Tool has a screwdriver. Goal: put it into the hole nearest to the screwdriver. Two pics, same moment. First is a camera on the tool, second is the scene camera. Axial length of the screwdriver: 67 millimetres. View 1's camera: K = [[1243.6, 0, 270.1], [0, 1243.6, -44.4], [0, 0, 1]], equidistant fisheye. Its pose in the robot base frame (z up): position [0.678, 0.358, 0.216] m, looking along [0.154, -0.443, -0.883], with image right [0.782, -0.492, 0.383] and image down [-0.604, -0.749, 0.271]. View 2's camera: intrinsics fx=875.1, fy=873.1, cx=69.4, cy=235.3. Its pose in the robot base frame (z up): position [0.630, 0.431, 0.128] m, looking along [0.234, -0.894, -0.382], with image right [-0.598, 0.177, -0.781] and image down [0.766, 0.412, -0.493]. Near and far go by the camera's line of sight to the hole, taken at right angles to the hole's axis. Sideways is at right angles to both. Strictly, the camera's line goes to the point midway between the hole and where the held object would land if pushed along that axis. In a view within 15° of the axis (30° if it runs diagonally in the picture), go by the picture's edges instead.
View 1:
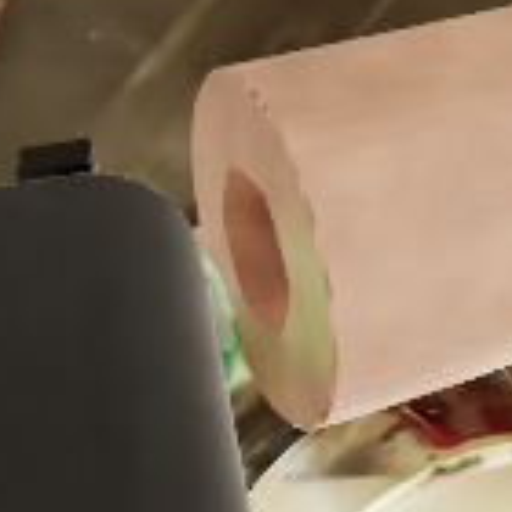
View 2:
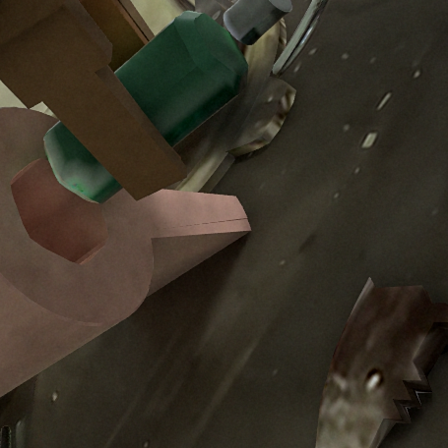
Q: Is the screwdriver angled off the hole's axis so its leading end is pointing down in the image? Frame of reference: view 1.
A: no

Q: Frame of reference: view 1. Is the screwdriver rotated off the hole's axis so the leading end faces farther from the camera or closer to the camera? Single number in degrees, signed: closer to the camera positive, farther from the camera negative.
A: 4

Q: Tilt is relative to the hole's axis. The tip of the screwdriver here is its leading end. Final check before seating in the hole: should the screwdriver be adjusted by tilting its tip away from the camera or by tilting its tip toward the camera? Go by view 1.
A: It should be adjusted by tilting its tip 4° away from the camera.
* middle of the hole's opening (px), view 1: [254, 252]
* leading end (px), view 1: [227, 309]
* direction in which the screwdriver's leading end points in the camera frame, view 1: [0.93, -0.23, 0.29]
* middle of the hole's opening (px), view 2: [61, 210]
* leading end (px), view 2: [73, 169]
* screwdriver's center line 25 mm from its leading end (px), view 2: [142, 110]
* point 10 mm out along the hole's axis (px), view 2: [85, 190]
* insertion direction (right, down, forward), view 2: [-0.61, 0.47, 0.64]
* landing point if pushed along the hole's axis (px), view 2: [58, 182]
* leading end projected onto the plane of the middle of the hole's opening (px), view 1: [262, 300]

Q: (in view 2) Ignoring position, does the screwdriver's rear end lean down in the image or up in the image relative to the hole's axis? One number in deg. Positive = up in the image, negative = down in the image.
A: 0

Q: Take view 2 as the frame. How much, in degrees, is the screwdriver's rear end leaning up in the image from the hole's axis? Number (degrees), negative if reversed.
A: 0

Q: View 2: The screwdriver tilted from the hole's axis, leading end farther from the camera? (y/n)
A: no

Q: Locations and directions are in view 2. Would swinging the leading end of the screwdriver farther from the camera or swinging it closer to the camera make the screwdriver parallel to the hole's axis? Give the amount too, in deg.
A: 5° farther
